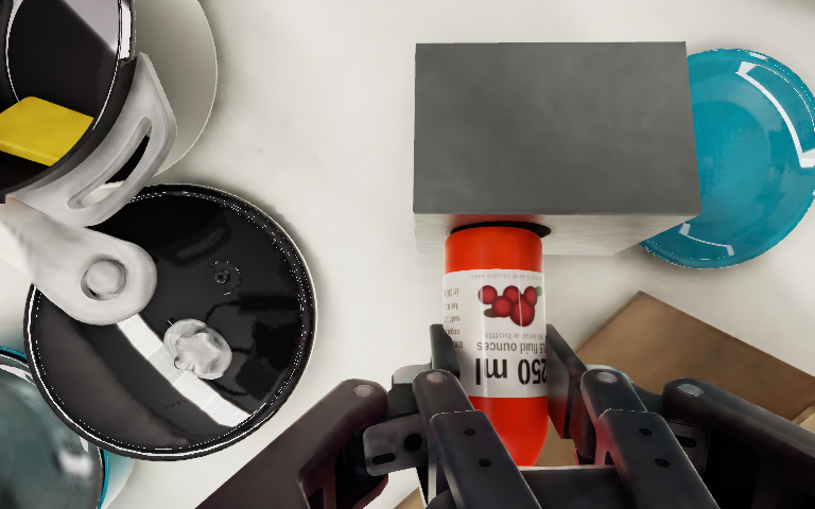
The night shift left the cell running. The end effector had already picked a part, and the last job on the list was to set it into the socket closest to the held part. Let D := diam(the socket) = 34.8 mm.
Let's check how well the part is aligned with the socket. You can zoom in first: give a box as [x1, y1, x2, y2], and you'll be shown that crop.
[350, 170, 660, 480]
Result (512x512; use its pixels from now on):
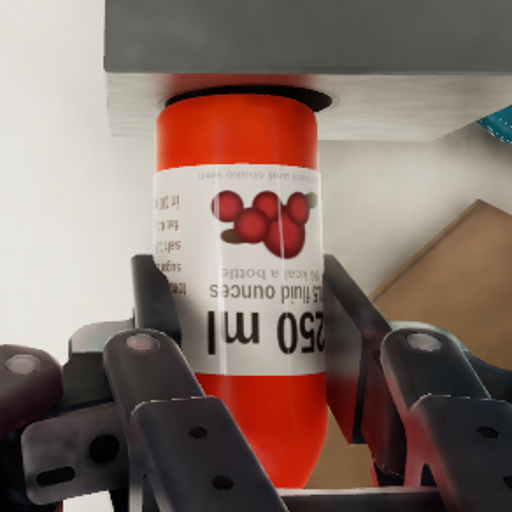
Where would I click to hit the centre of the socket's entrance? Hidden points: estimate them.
(246, 104)
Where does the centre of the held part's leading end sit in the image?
(234, 108)
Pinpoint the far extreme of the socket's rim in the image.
(246, 121)
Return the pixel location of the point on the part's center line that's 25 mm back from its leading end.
(236, 225)
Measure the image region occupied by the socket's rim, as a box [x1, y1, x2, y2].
[164, 84, 332, 121]
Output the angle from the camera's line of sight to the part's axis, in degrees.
77
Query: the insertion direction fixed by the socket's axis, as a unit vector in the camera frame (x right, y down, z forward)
[0.02, -0.98, 0.18]
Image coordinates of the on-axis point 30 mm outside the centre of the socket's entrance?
(249, 247)
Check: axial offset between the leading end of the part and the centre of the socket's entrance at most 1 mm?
Yes
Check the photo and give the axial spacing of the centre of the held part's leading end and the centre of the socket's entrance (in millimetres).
1
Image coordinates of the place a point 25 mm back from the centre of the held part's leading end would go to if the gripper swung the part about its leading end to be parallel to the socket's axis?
(235, 225)
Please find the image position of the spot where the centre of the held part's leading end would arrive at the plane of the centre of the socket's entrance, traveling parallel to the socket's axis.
(234, 105)
